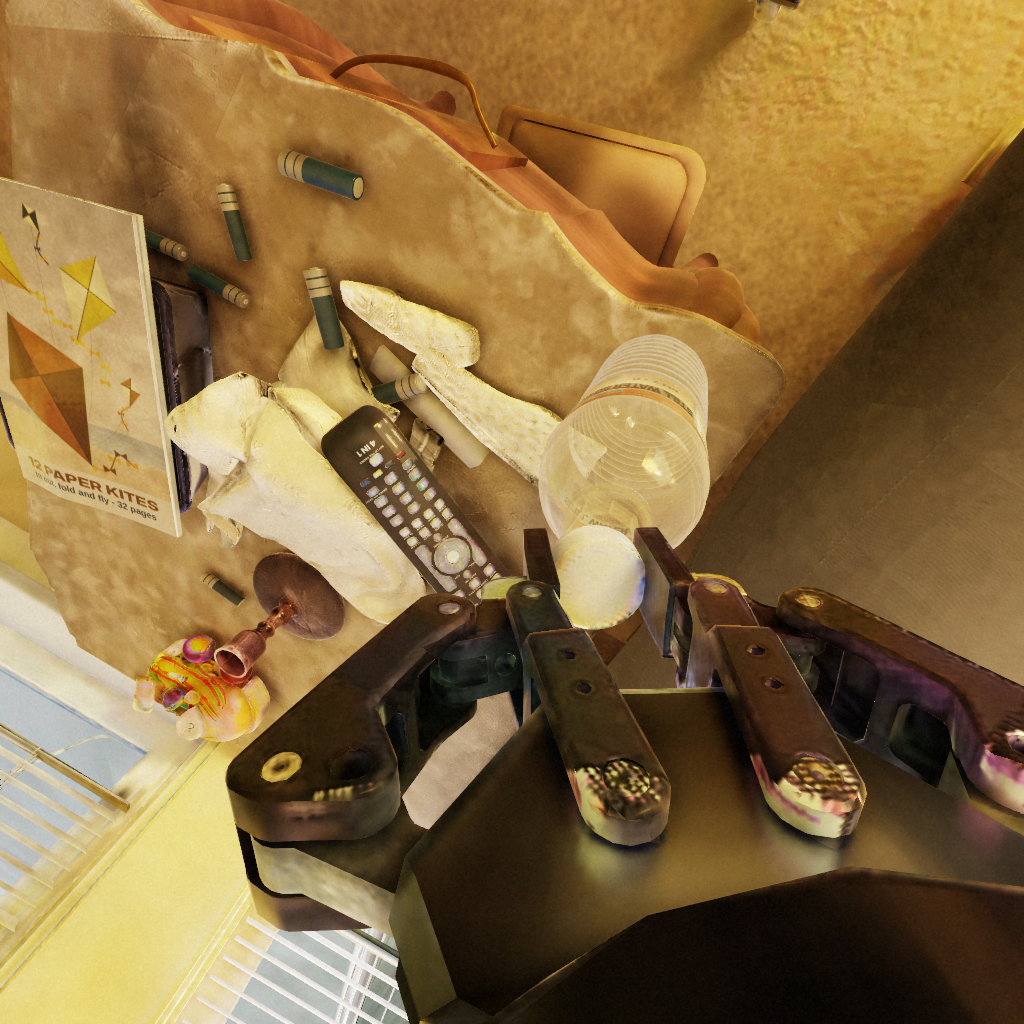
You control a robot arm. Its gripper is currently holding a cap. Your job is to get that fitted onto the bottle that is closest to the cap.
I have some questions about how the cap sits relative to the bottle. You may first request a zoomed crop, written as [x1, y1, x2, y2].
[520, 480, 680, 640]
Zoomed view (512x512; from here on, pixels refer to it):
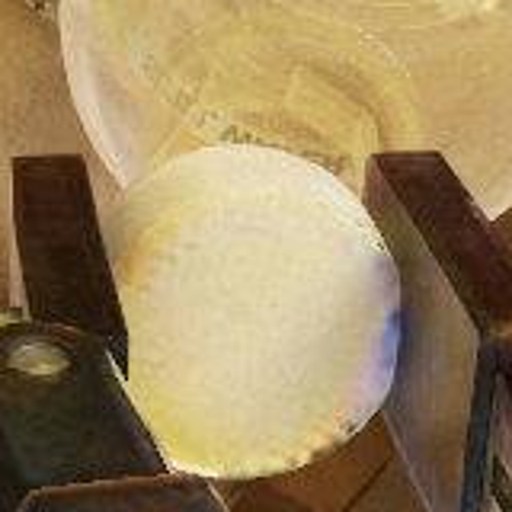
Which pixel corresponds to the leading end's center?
[228, 290]
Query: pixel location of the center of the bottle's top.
[261, 197]
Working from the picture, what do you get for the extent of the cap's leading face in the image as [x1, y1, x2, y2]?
[72, 144, 384, 428]
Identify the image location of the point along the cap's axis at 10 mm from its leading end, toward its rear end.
[248, 339]
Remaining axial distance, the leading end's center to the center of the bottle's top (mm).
17 mm
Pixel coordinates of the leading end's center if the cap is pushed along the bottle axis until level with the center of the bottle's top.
[259, 198]
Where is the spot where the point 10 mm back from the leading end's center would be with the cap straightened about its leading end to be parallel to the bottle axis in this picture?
[208, 351]
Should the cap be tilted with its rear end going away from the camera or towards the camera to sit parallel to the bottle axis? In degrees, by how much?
away, 13°
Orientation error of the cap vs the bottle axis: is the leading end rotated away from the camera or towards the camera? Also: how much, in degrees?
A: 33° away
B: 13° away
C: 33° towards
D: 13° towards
B
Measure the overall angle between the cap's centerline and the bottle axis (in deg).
21°
